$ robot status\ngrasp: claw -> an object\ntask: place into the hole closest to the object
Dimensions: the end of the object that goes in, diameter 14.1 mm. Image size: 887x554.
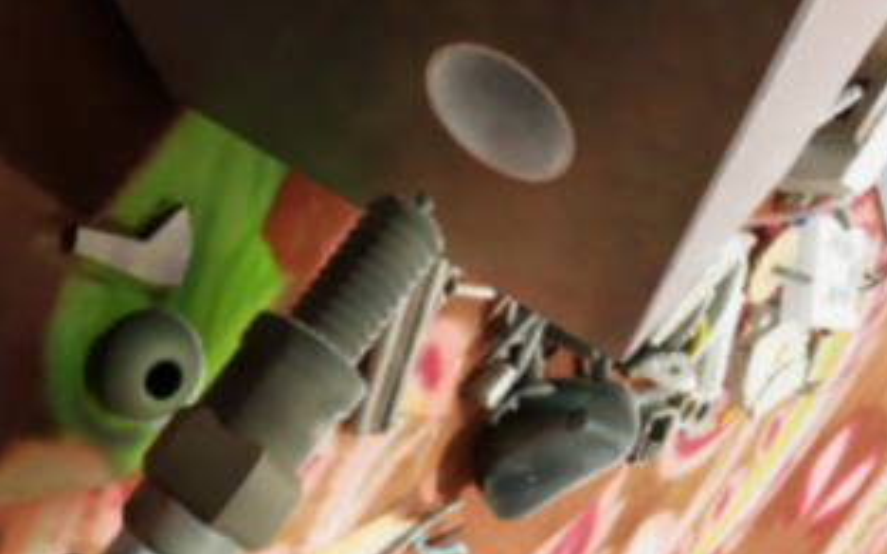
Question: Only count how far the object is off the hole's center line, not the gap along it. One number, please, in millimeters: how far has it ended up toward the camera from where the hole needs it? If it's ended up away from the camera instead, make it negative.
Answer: -5.5 mm
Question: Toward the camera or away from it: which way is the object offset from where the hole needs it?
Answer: Away
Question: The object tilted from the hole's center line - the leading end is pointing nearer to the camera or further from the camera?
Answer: further
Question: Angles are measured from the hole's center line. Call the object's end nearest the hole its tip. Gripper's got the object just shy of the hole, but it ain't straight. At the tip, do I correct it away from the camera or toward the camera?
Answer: Toward
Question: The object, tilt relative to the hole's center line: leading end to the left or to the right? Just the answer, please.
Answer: left
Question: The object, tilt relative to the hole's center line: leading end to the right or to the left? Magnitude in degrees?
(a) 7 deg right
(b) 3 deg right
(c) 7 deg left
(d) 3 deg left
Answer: d
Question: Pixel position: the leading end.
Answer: (426, 198)
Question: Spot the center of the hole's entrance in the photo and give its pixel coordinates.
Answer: (496, 117)
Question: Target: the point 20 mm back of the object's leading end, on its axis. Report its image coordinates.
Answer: (314, 350)
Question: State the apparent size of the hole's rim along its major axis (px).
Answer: 159
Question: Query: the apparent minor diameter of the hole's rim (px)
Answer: 91
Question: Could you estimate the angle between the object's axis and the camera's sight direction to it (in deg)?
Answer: 65
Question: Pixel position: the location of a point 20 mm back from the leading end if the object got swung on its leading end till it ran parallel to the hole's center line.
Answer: (305, 345)
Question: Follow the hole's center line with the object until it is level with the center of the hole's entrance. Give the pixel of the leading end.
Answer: (475, 138)
